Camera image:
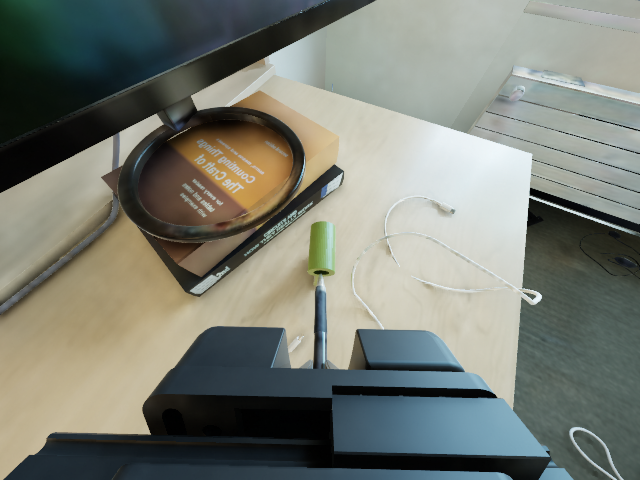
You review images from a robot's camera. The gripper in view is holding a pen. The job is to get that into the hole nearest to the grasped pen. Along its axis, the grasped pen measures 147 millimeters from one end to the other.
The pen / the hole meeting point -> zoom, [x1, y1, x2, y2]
[280, 240, 380, 340]
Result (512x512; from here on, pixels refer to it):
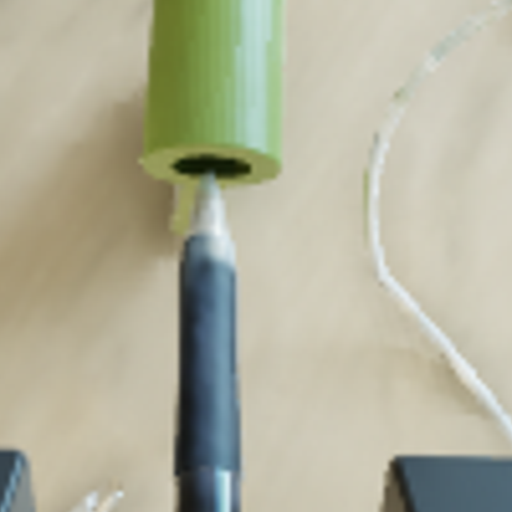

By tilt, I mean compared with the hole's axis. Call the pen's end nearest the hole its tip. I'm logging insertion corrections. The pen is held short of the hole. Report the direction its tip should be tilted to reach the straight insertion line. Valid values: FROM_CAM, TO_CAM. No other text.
TO_CAM

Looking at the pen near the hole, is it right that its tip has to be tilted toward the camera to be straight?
Yes

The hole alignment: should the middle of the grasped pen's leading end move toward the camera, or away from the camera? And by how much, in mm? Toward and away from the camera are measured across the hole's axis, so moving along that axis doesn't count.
Can't tell exactly from this view: somewhere between 7 mm toward and 8 mm away. I'd look again from closer, or from another side.

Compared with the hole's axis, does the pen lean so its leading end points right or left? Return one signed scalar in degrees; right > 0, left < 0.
-1.2

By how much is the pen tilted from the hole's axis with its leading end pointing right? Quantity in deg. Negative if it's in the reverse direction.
-1.2
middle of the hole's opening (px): x=211, y=167
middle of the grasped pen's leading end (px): x=207, y=176
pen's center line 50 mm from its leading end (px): x=202, y=430
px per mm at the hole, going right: 5.1
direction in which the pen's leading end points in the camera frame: [0.02, -0.68, 0.73]
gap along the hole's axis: 2 mm
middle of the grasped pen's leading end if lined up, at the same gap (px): x=211, y=176
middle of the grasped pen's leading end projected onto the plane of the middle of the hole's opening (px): x=208, y=167
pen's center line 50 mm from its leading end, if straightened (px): x=195, y=457
